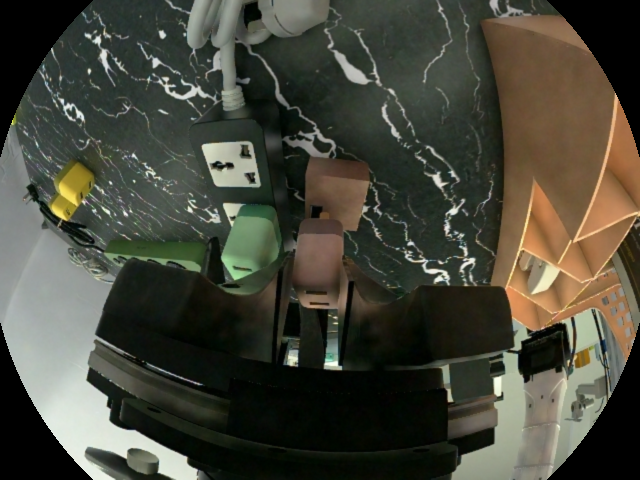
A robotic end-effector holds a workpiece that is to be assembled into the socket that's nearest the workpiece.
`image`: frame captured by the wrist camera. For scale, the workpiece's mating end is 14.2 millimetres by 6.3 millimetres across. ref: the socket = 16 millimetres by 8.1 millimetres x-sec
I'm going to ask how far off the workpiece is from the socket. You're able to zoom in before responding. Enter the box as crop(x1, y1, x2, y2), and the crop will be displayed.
crop(260, 180, 380, 300)
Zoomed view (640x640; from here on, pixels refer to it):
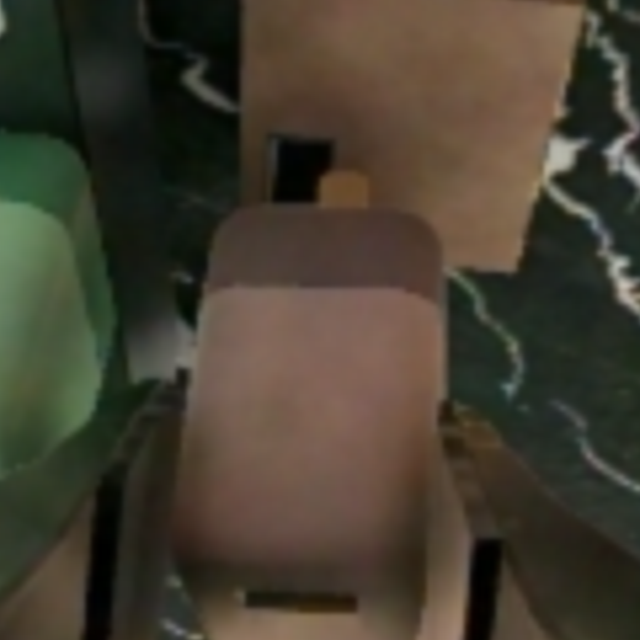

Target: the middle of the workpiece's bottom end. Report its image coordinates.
(348, 206)

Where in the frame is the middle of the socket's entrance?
(297, 183)

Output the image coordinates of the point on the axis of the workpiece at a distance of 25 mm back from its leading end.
(334, 359)

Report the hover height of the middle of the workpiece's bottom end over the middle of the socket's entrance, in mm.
3

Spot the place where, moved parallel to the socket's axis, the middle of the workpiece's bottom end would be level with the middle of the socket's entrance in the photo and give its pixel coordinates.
(350, 190)

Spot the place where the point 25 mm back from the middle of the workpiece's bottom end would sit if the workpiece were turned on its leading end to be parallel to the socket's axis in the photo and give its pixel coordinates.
(331, 355)

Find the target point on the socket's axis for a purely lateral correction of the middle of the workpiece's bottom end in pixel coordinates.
(295, 199)

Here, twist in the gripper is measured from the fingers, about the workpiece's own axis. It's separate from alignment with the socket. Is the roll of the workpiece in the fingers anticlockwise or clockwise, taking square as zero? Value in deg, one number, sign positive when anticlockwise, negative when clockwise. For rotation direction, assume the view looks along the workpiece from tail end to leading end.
6

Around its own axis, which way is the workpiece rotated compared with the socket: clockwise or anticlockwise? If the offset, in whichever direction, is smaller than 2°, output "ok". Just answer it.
Anticlockwise

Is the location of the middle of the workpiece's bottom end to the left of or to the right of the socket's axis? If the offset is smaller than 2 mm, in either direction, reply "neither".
Right

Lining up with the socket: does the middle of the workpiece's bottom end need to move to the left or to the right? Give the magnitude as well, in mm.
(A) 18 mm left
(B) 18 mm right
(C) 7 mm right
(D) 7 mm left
D
